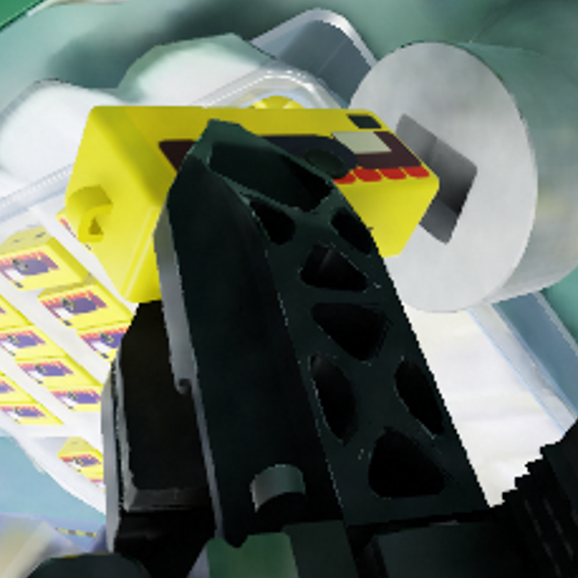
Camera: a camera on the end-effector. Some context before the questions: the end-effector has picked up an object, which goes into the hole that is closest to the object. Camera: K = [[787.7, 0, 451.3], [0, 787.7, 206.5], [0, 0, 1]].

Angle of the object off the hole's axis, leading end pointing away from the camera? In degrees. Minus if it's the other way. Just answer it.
1
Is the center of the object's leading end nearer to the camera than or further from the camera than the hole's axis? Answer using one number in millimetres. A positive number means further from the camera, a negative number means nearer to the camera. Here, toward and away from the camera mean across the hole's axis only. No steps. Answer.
-7
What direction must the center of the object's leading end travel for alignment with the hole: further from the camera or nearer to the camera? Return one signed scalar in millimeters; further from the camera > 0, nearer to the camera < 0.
7
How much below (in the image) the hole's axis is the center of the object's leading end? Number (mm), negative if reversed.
0
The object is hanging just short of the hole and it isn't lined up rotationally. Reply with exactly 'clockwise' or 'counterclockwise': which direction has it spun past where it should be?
clockwise
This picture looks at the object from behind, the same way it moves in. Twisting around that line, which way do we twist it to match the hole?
Counterclockwise.
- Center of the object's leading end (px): (388, 181)
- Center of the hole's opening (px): (424, 178)
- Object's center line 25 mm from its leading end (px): (292, 189)
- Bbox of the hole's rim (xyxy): [375, 111, 479, 248]
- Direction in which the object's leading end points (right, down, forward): [0.65, -0.08, 0.76]
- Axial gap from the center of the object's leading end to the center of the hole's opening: 18 mm
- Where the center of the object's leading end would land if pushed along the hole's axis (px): (444, 176)
